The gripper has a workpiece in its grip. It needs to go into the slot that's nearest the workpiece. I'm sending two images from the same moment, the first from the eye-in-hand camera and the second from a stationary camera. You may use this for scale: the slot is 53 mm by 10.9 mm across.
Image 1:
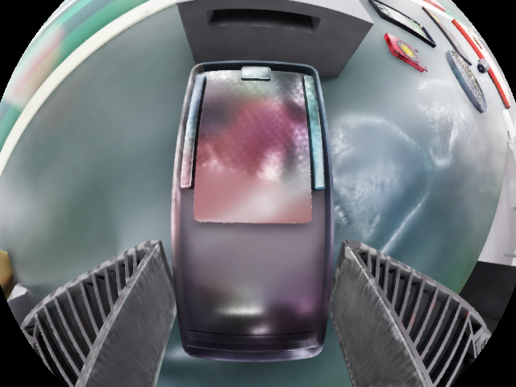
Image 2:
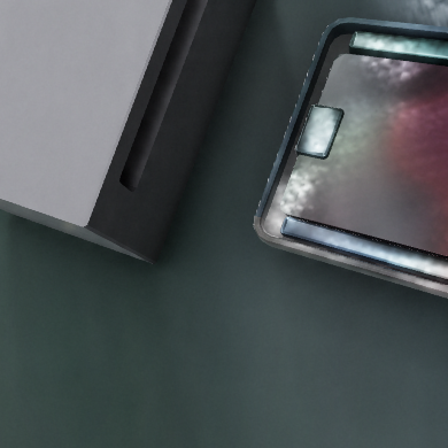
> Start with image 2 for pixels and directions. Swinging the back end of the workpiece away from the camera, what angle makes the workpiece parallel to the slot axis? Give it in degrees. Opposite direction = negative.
1
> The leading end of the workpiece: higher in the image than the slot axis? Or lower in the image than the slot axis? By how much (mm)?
5.3 mm lower
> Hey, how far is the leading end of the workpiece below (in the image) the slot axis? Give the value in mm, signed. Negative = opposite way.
5.3
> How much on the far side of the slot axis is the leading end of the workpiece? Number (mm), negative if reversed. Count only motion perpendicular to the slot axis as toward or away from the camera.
5.9
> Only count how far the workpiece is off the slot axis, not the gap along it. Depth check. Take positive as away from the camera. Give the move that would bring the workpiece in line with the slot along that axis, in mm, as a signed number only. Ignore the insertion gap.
-5.9
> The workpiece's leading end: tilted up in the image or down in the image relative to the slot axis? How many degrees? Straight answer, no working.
1° down
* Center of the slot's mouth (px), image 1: (263, 18)
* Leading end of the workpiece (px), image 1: (254, 66)
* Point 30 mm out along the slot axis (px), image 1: (263, 56)
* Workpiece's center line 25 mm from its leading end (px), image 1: (253, 116)
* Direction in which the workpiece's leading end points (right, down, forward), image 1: [0.01, -0.99, 0.12]
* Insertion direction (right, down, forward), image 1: [0.02, -1.00, 0.09]
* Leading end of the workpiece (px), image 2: (289, 132)
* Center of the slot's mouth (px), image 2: (167, 81)
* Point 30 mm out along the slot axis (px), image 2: (296, 107)
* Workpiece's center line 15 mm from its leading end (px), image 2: (360, 146)
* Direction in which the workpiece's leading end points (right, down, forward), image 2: [-0.83, -0.32, 0.46]
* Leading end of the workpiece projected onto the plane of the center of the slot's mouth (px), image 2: (171, 106)
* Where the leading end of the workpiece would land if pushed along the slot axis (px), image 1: (256, 29)
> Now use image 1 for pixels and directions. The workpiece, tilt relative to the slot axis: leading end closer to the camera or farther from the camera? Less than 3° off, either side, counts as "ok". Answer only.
ok
